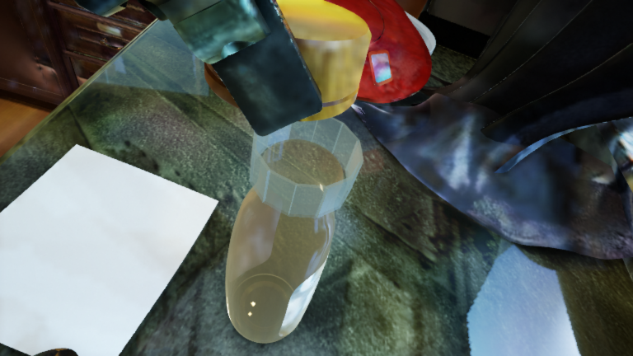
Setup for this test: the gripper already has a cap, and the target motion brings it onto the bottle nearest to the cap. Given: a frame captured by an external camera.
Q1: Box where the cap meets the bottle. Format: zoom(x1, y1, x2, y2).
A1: zoom(100, 0, 430, 330)
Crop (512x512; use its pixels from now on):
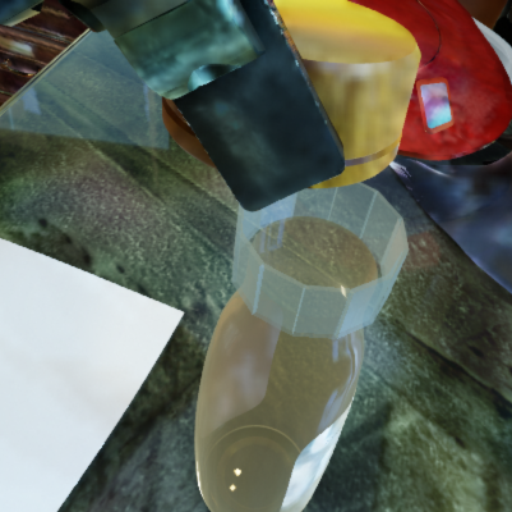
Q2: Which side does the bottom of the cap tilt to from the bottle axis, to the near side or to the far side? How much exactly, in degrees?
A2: 9° to the near side
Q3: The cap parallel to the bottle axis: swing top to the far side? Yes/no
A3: no
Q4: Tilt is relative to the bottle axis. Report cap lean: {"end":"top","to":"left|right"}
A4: {"end":"top","to":"left"}
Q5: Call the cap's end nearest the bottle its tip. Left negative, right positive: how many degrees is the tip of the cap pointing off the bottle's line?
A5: 3°
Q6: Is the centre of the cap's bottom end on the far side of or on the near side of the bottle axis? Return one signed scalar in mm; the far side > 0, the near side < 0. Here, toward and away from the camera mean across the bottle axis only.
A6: -4.5
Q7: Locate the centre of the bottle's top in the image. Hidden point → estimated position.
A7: (324, 224)
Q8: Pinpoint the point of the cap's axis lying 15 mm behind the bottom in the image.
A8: (291, 59)
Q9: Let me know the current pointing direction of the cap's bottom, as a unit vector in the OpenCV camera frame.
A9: [-0.17, 0.77, 0.62]
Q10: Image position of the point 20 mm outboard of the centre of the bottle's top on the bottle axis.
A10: (339, 166)
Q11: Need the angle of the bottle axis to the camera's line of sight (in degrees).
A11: 47
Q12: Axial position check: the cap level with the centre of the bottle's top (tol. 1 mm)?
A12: no
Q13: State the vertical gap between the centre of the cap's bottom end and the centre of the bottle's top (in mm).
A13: 30.5
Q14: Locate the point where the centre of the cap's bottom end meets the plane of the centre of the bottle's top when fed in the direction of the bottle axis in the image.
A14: (267, 223)
